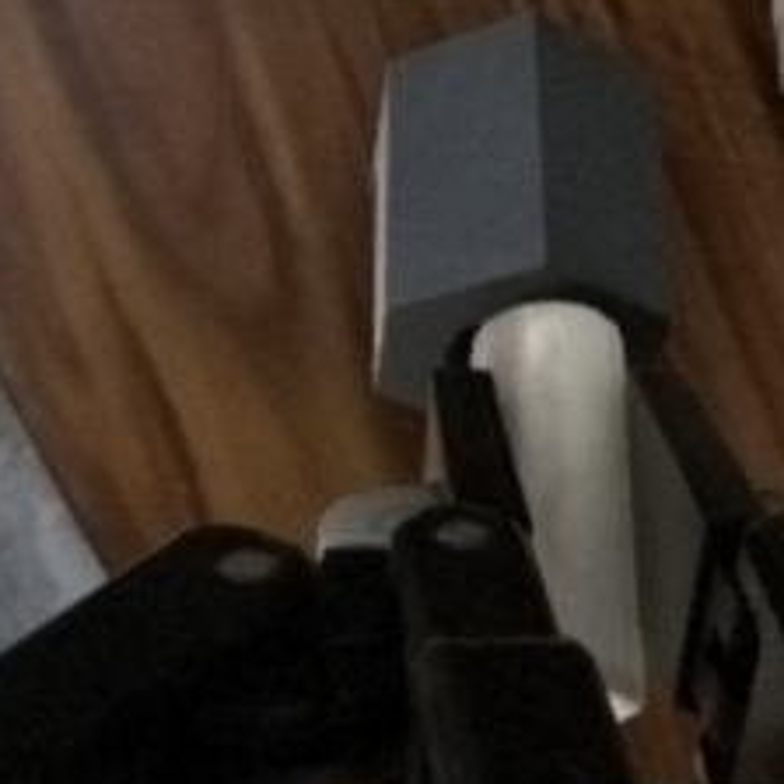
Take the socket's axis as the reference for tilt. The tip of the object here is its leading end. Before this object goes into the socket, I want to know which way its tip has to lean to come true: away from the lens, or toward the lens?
Away from the lens
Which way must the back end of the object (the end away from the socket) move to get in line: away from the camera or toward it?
Toward it
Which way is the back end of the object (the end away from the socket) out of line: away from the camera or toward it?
Away from the camera
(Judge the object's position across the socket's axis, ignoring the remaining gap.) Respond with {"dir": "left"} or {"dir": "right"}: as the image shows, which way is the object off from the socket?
{"dir": "right"}
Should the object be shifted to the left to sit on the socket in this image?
Yes
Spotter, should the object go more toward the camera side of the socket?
No
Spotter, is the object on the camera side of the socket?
Yes
